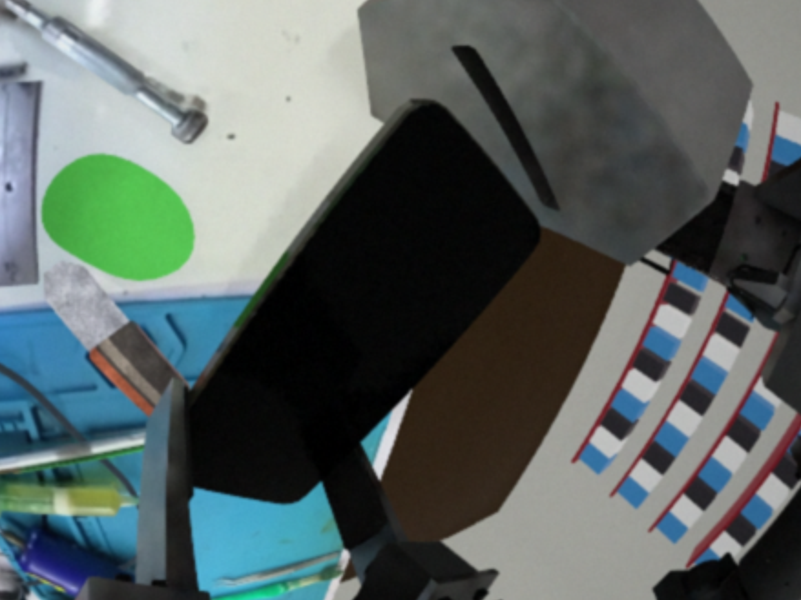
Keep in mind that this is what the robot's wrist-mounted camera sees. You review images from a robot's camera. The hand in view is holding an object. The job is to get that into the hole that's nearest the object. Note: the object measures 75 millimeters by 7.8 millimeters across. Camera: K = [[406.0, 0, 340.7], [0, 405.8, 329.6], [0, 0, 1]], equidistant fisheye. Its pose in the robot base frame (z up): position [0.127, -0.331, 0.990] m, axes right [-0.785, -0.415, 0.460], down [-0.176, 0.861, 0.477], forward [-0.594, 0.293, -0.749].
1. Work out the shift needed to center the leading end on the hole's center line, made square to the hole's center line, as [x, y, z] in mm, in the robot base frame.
[0.1, 0.0, -0.1]
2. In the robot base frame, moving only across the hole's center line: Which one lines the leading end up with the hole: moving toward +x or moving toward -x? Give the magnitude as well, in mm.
0 mm
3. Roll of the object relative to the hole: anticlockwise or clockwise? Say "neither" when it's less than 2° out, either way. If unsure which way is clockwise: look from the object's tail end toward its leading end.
anticlockwise
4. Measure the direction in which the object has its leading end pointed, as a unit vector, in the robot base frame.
[-0.17, -0.97, 0.14]
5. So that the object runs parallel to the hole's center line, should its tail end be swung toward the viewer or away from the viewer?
toward
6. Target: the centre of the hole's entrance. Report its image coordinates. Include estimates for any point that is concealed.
(517, 138)
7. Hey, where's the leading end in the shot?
(495, 167)
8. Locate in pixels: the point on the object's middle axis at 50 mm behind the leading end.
(399, 284)
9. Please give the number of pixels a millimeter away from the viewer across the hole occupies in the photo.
1.4
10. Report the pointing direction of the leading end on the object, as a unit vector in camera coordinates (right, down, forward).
[0.61, -0.74, -0.29]
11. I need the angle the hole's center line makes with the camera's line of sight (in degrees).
61°
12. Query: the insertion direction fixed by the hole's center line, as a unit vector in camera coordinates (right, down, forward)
[0.61, -0.78, -0.13]
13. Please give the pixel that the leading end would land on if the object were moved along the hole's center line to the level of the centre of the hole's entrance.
(517, 138)
